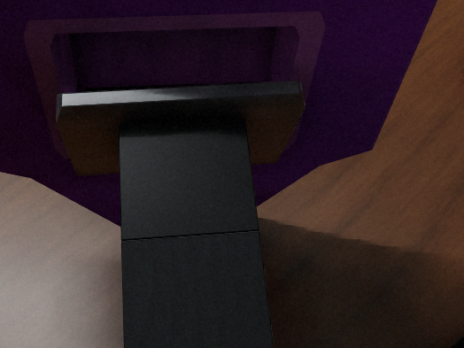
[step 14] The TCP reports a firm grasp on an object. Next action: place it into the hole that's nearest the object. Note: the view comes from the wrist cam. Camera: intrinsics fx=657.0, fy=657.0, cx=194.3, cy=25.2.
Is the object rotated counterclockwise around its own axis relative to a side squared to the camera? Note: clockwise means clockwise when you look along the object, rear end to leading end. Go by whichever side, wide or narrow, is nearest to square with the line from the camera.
no

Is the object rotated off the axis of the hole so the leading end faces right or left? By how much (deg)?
1° left

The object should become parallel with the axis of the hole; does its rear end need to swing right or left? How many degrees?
1° left

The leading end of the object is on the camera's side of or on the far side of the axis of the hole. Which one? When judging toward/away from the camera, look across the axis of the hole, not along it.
far side

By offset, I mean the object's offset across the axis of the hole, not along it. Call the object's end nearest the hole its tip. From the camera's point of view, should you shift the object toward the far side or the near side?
The near side

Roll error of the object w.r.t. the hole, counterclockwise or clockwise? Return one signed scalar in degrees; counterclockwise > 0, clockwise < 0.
-1

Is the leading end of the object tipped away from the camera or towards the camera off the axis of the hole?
towards

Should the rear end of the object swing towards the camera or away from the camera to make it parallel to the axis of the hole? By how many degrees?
11° towards
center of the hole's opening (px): (176, 94)
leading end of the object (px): (178, 120)
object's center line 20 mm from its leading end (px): (184, 208)
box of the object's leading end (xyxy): [53, 73, 304, 157]
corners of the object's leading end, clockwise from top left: (53, 86), (304, 73), (272, 145), (77, 157)
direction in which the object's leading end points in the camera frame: [-0.08, -0.87, 0.49]
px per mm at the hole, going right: 4.4
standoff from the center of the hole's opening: 4 mm
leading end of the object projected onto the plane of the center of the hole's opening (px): (177, 104)
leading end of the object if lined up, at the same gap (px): (177, 110)
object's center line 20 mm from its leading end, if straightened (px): (182, 201)
